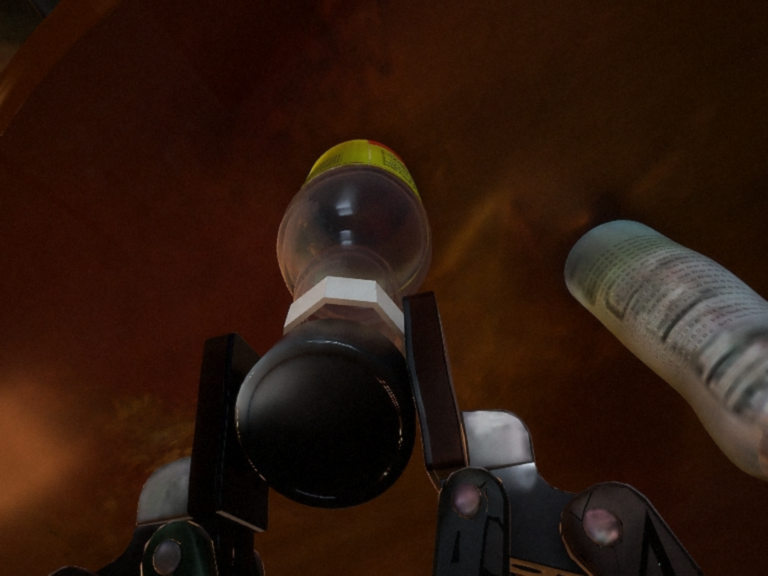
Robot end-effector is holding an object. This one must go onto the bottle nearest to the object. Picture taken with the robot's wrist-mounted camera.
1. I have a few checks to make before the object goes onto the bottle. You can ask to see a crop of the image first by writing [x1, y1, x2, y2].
[190, 250, 490, 550]
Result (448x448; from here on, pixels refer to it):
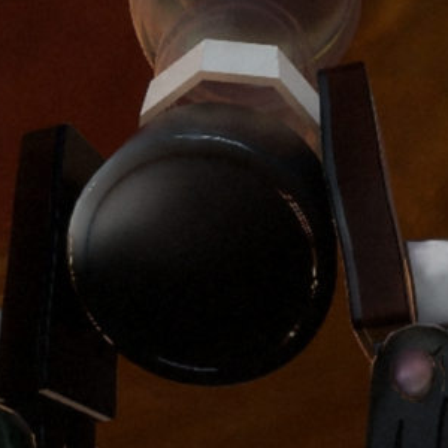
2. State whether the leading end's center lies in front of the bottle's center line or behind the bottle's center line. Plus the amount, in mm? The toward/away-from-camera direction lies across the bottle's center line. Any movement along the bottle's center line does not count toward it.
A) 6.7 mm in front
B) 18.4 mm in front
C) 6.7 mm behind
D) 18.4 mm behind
C
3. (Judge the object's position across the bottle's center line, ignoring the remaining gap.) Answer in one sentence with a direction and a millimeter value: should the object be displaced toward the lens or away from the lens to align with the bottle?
It should be displaced 6.7 mm toward the lens.
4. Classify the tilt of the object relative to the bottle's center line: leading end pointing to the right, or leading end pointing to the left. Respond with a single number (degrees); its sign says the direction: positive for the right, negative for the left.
7
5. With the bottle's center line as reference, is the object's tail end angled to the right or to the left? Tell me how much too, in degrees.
Left, 7°
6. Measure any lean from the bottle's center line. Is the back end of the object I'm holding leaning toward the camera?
Yes.
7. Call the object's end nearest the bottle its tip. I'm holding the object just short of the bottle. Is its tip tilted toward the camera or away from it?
Away from the camera.
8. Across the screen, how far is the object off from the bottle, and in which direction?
0.8 mm to the left
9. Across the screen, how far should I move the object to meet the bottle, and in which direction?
0.8 mm to the right
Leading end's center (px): (219, 214)
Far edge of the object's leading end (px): (208, 322)
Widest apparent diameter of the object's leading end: 237 px
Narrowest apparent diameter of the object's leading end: 217 px
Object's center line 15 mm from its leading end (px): (202, 257)
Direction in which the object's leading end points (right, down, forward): [0.07, -0.20, 0.98]
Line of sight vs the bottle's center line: 28°
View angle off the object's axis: 24°
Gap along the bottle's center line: 4.7 mm
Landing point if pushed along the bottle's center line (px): (220, 198)
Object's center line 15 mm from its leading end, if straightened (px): (214, 274)
